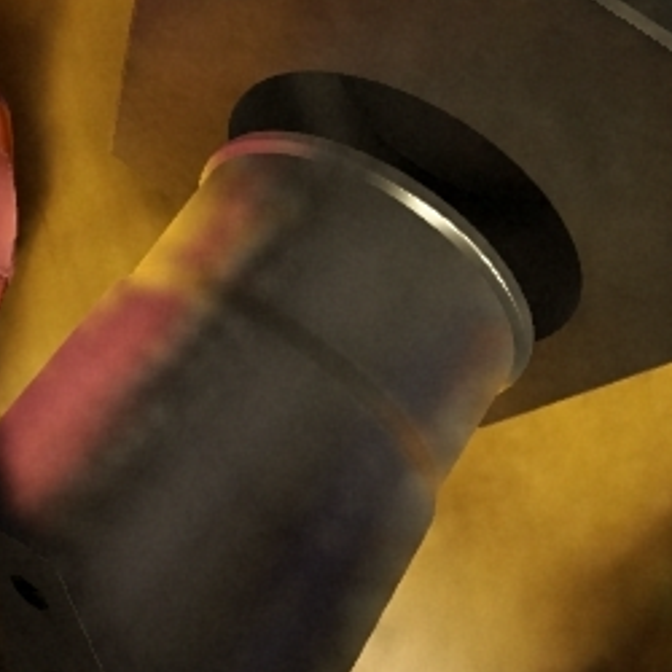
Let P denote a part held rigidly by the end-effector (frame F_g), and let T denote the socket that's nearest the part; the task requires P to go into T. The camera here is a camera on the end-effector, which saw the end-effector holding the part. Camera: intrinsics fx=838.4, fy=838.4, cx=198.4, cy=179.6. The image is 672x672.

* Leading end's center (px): (352, 270)
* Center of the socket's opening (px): (385, 220)
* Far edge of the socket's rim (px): (338, 290)
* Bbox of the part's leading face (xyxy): [204, 131, 533, 390]
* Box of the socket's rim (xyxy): [227, 70, 582, 346]
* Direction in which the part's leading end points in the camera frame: [0.58, -0.66, 0.47]
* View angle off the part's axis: 60 degrees
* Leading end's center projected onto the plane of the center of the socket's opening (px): (381, 227)

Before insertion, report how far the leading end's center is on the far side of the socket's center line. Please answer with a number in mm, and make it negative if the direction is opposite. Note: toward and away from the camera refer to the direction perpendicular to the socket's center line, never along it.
+3

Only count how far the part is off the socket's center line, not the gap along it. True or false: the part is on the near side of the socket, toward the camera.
False

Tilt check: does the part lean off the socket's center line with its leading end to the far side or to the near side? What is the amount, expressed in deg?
Far side, 2 degrees

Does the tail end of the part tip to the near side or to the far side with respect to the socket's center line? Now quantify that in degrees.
Near side, 2 degrees
